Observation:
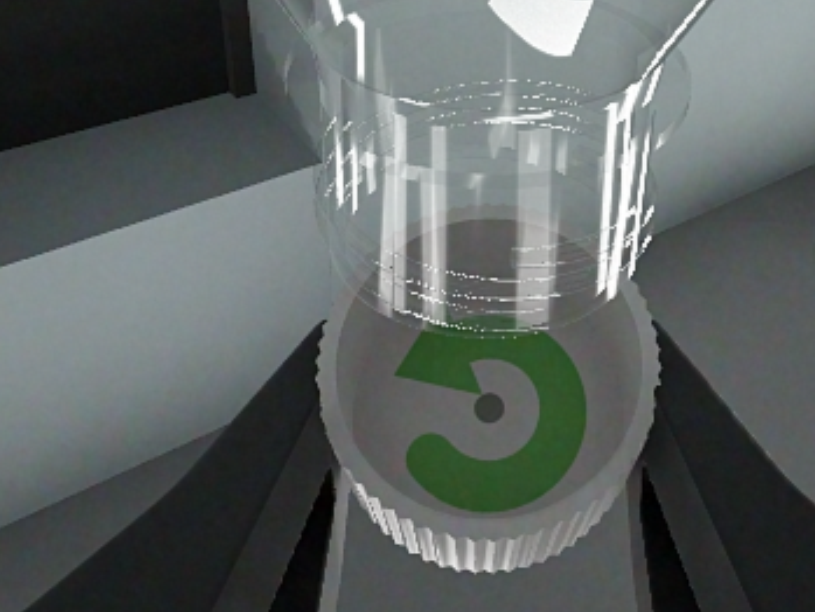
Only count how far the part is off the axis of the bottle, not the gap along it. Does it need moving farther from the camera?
Yes.
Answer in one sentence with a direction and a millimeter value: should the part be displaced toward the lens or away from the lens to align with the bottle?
It should be displaced 3.2 mm away from the lens.
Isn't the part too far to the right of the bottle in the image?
Yes
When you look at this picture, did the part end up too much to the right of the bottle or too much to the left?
right
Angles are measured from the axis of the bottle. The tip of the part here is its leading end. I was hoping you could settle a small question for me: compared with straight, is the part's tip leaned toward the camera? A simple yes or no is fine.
Yes
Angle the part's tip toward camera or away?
away
